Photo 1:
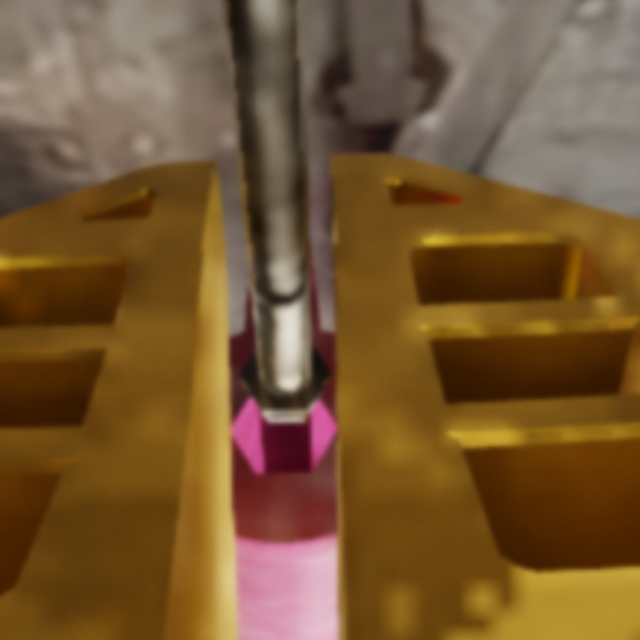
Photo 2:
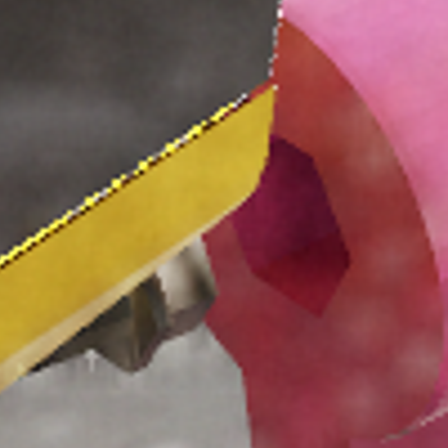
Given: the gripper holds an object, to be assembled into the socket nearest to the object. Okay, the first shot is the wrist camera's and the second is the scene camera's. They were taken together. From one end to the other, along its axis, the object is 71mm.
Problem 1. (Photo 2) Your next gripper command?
Tilt the object's tail end 4° down in the image and 3° away from the camera, pivoting on its leading end. Then push it straight in.

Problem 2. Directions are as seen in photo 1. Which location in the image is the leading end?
x=286, y=394

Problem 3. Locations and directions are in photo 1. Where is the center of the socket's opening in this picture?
x=283, y=428

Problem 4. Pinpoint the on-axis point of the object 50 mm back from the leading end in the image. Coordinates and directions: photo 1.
x=264, y=51

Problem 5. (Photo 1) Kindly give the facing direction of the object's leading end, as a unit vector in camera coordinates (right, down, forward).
[0.08, 0.56, 0.83]

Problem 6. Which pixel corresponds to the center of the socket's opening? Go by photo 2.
x=281, y=216

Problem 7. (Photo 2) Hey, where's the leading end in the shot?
x=175, y=265

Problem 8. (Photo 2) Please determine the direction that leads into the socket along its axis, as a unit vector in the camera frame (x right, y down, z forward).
[0.68, -0.39, 0.62]

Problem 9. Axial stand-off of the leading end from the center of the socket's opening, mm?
7 mm

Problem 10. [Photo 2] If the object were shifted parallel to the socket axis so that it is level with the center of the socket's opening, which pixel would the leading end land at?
x=276, y=216

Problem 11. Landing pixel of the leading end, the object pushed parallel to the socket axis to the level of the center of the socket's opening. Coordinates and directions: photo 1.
x=288, y=426

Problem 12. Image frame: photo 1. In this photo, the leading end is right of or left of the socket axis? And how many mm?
0 mm

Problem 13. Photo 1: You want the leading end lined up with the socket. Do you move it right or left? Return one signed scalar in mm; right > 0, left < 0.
0
